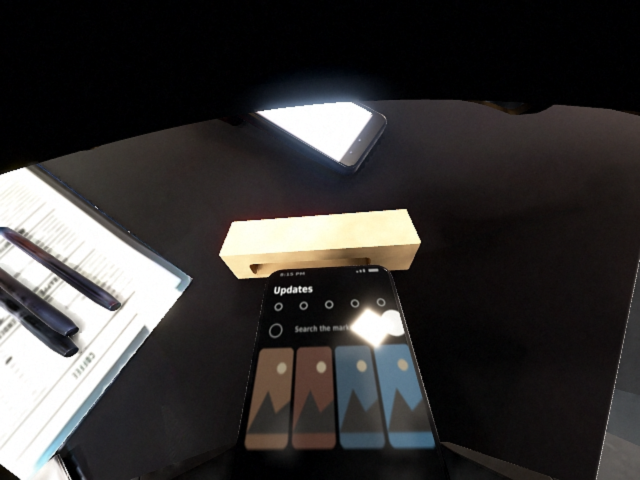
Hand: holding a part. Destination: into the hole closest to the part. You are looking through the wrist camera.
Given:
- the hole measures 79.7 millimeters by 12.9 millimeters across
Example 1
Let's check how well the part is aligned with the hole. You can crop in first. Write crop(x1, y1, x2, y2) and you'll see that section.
crop(140, 120, 500, 480)
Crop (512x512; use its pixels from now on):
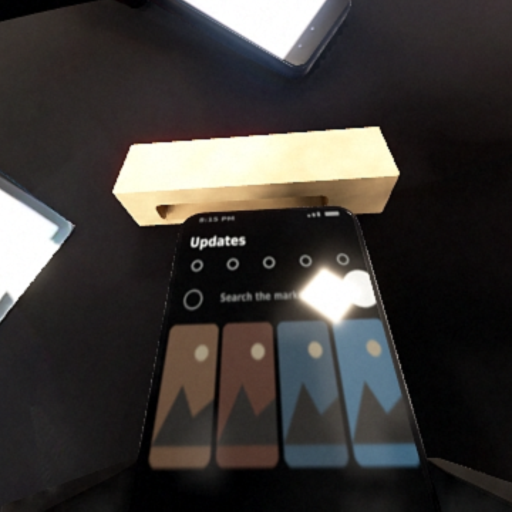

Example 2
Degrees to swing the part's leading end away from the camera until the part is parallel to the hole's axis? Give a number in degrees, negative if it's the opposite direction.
0

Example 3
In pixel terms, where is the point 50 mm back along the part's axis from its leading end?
(273, 342)

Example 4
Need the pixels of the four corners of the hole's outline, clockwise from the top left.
(152, 205), (329, 195), (326, 211), (162, 220)

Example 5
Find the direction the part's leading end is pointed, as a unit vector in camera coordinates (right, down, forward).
[-0.01, -0.76, 0.65]

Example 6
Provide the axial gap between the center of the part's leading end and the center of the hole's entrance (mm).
4.8 mm

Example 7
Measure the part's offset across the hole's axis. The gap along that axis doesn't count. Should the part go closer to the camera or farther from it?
Farther

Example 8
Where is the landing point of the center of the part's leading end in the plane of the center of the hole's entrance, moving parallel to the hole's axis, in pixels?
(266, 203)

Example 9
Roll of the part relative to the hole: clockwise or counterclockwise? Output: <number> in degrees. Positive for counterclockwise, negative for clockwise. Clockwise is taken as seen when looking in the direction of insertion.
-1

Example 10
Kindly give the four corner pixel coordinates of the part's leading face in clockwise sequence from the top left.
(190, 211), (344, 203), (341, 212), (195, 220)

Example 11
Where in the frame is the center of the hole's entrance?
(241, 208)

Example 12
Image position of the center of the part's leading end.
(267, 212)

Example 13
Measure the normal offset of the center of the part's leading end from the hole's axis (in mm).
12.4 mm
